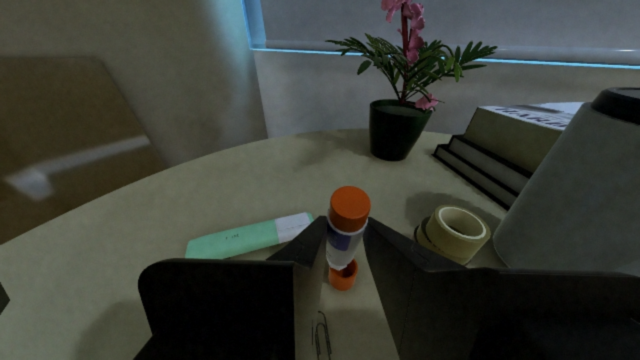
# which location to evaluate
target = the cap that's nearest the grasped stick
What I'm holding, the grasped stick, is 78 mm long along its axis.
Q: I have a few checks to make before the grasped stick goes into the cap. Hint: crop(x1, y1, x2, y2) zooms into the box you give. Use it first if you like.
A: crop(290, 200, 400, 310)
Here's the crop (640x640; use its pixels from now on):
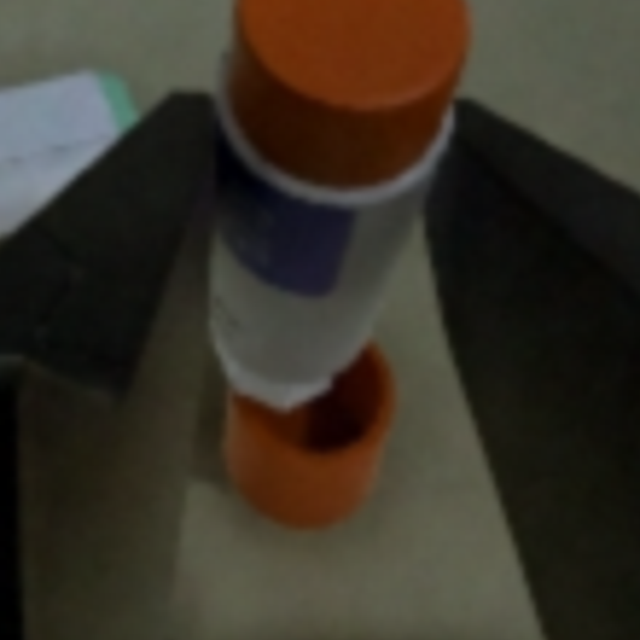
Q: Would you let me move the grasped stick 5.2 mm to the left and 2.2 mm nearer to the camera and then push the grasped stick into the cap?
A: Not yet. That move goes the wrong way. Tilt the grasped stick's top 12.7° further from the camera, pivoting on its lower end. Shift the grasped stick 5.2 mm to the right and 2.2 mm nearer to the camera. Then guide it straight in.
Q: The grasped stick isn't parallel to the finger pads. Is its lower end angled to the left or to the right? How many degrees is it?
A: 0.0°
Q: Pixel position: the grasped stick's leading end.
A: (278, 341)
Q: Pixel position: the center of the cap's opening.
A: (312, 382)
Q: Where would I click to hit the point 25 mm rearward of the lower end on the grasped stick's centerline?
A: (294, 268)
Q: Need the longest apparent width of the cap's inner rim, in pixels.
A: 146
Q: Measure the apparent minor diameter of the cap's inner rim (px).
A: 128
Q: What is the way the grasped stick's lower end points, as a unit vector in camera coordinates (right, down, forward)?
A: [0.00, 0.65, 0.76]
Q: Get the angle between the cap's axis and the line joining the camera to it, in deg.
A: 29.8
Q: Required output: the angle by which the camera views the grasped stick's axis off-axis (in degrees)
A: 18.5
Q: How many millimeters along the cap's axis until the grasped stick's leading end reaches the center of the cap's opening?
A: 3.9 mm
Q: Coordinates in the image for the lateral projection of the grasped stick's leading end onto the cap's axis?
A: (315, 366)
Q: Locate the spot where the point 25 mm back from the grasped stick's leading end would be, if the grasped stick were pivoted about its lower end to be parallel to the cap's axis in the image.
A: (295, 224)
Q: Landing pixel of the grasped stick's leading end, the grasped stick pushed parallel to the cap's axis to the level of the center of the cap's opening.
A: (275, 357)
